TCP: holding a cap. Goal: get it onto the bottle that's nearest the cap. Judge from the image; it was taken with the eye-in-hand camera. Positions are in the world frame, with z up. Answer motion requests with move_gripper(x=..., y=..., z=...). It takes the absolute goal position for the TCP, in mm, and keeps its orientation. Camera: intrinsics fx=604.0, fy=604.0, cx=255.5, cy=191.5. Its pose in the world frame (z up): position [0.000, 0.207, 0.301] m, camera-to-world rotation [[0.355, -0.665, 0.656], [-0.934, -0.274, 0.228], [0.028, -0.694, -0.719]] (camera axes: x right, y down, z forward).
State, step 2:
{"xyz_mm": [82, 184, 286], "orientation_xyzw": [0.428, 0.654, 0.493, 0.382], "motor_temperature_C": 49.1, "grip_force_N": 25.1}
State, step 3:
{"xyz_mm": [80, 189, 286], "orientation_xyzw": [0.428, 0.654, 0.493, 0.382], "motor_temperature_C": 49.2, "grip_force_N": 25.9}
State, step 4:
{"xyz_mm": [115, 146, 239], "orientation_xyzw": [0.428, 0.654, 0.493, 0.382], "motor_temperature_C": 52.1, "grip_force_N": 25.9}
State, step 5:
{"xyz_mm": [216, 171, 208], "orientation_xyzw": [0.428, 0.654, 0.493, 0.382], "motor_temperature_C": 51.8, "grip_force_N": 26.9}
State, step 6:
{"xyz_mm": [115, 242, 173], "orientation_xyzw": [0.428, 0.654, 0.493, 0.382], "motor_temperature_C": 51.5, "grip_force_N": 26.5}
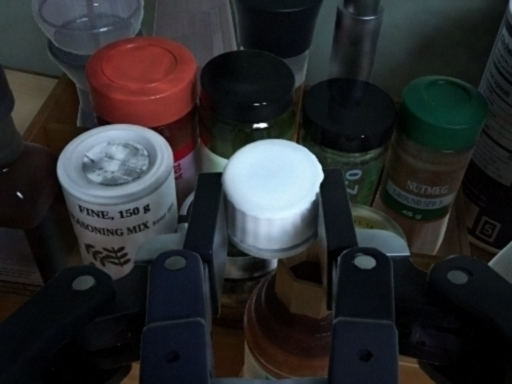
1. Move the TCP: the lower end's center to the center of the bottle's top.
move_gripper(x=119, y=228, z=157)
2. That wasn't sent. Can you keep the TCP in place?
move_gripper(x=115, y=242, z=173)
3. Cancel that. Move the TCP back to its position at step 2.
move_gripper(x=82, y=184, z=286)
